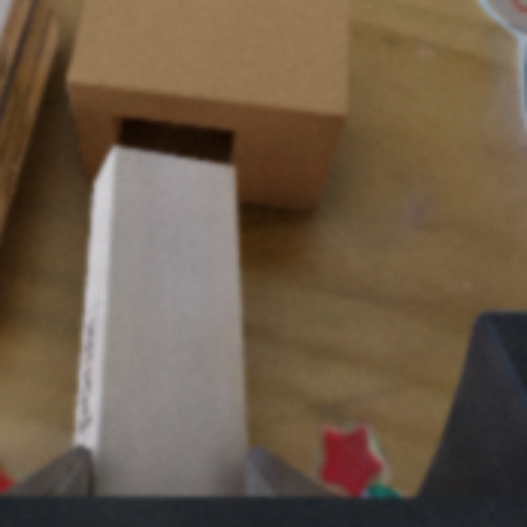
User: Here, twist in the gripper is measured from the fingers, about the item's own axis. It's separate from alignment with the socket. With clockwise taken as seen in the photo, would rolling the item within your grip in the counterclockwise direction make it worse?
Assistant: No

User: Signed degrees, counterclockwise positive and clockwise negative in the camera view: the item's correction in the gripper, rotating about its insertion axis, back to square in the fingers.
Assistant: 18°

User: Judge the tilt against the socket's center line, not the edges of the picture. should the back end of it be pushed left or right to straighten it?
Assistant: left

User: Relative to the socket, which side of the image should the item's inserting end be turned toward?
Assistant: Right

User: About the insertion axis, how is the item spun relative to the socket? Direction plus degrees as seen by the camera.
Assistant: CW 18°

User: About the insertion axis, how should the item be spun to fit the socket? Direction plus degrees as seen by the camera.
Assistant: CCW 18°

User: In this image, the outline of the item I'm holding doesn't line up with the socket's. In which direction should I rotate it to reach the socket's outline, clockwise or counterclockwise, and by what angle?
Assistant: Counterclockwise, 18°.

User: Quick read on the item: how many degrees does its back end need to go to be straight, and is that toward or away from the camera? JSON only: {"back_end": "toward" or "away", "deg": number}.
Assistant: {"back_end": "away", "deg": 6}

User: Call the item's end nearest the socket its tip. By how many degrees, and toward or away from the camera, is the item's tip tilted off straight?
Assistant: 6 degrees, away from the camera.

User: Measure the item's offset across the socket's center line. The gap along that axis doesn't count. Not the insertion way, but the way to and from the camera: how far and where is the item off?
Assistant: 14.1 mm too close to the camera

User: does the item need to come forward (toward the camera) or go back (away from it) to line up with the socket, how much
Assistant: back, 14.1 mm
